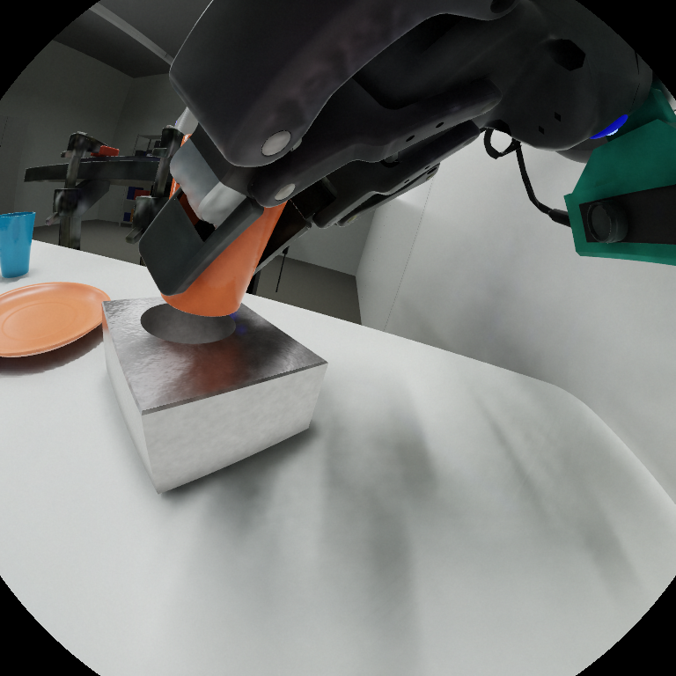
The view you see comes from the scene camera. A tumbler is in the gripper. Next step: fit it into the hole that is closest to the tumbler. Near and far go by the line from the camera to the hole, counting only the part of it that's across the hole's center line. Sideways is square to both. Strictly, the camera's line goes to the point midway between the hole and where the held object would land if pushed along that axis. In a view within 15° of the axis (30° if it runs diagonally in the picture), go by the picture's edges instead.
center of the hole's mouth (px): [188, 320]
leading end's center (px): [200, 297]
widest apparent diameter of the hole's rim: 96 px
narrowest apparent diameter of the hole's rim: 41 px
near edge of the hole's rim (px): [185, 343]
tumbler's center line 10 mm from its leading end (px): [205, 271]
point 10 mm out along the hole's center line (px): [190, 294]
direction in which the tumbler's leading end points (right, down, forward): [-0.37, 0.85, 0.37]
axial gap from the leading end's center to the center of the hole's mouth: 9.0 mm
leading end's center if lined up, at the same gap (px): [190, 297]
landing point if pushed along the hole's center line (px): [197, 320]
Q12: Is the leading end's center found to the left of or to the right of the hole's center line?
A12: right
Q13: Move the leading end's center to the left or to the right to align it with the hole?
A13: left
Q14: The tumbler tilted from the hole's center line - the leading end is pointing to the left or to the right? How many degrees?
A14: left, 5°
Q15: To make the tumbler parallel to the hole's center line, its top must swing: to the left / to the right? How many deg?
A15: left, 5°
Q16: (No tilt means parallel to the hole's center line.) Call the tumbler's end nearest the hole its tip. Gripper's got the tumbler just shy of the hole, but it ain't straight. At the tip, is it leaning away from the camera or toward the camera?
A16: Away
